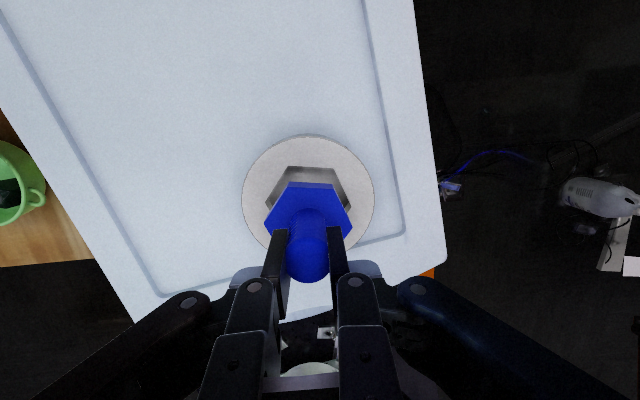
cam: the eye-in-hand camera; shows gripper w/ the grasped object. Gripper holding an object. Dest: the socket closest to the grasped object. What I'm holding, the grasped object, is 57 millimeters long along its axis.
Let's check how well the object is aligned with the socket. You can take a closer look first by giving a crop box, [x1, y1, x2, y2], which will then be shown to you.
[220, 120, 390, 290]
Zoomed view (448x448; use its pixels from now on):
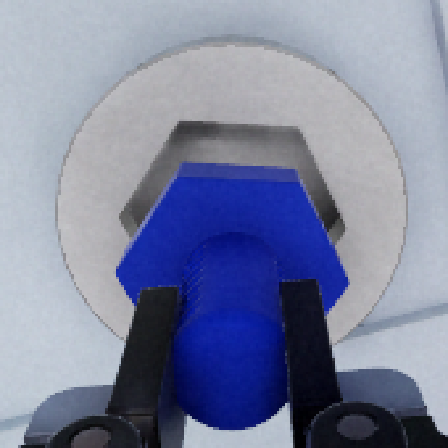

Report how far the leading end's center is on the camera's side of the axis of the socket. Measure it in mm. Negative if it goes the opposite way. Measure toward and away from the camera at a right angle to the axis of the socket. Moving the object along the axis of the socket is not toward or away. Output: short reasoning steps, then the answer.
Leading end at (233, 256), socket at (233, 223)
Gap along the axis ≈ 11.3 mm
Pushed straight in, it lands at (233, 240)
Its miss has a component of 16.8 px farther from the camera
Scale that way ≈ 3.7 px/mm
Offset = 16.8 / 3.7 = 4.5 mm
Final answer: -4.5

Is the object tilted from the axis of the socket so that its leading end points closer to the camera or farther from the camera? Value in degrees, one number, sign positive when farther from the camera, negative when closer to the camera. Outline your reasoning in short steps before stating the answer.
If it were straight, the object would be seen about 22° from end-on
It's seen about 21° from end-on
Its back end leans 22 - 21 = 1° closer to the camera, so its leading end points farther from the camera
Final answer: 1

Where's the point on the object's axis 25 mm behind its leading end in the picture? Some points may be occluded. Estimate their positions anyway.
(233, 300)

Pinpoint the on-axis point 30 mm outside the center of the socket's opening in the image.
(233, 269)

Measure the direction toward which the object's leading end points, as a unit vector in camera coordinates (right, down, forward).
[-0.04, -0.30, 0.95]

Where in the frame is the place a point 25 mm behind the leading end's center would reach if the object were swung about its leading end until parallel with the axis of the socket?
(233, 301)
